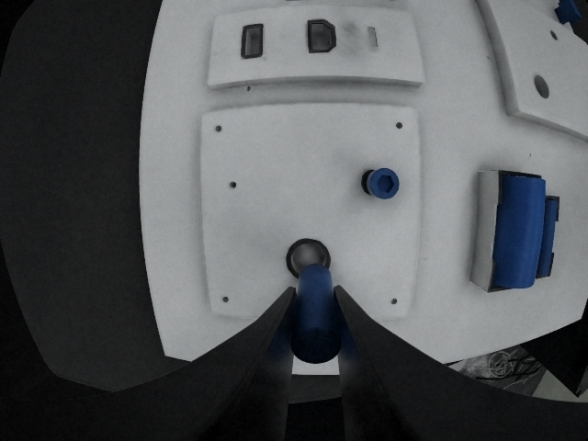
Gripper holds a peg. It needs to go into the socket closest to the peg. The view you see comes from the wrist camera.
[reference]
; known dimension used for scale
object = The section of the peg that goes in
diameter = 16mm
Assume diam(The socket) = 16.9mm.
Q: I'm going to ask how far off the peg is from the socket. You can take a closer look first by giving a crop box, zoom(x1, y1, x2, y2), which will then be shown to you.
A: zoom(200, 230, 380, 410)
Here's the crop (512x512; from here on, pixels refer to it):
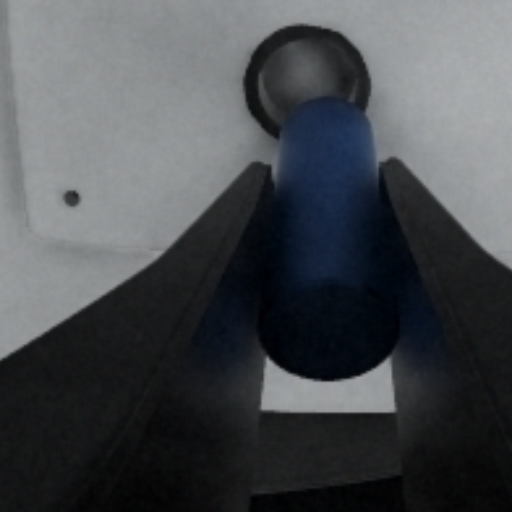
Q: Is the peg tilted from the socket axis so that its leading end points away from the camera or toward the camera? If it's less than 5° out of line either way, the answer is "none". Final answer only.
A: toward
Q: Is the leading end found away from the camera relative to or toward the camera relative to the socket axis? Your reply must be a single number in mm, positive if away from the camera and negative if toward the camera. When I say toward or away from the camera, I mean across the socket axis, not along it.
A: 8.0
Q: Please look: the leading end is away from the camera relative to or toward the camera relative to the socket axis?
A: away
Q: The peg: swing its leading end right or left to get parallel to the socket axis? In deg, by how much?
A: 0°
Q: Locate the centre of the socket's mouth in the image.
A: [307, 87]
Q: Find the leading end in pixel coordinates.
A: [326, 138]
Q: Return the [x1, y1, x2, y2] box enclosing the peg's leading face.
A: [280, 95, 373, 178]
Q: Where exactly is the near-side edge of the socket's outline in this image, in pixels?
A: [309, 39]
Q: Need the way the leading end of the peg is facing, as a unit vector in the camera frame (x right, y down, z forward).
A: [0.08, -0.23, 0.97]
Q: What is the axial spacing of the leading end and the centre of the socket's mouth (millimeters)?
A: 2.8 mm
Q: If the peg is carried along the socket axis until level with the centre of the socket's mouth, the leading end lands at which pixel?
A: [326, 132]
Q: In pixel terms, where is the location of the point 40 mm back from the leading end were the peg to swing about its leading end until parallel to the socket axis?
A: [324, 251]
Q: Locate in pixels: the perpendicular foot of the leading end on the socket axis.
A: [306, 92]
